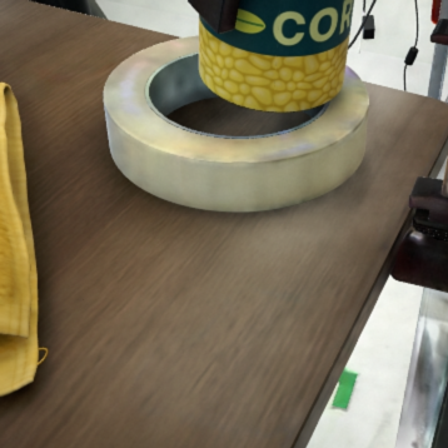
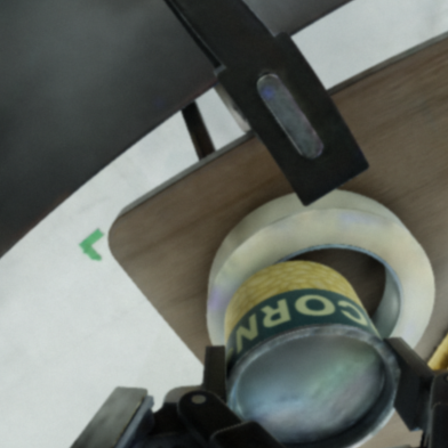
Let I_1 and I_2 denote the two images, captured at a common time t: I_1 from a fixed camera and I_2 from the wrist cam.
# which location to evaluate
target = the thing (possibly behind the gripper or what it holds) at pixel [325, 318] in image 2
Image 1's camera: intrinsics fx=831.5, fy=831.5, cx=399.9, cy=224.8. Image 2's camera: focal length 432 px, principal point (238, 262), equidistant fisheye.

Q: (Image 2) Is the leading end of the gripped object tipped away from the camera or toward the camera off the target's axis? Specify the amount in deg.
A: Away, 4.5°
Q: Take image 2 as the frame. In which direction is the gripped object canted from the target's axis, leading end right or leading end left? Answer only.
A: Left
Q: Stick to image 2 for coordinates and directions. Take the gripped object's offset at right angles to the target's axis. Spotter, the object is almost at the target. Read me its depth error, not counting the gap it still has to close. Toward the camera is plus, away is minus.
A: +6 mm
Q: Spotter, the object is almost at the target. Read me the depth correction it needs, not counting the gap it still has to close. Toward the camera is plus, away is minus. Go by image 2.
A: -6 mm
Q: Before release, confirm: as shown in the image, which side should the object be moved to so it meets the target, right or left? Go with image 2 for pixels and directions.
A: Right
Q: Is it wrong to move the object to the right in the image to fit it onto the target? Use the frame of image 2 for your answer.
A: No
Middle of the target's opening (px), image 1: (239, 89)
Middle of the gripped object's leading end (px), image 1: (272, 72)
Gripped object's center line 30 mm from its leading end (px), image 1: (276, 10)
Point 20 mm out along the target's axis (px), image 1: (239, 47)
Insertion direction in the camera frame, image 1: [-0.11, 0.79, 0.61]
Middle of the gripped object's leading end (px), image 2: (293, 322)
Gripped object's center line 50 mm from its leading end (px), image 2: (311, 393)
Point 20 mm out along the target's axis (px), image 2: (333, 344)
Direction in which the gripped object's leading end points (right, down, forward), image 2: [-0.03, -0.40, 0.92]
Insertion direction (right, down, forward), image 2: [-0.02, -0.48, 0.88]
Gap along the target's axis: 5 mm
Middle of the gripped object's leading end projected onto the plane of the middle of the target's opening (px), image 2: (292, 317)
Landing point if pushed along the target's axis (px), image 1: (272, 81)
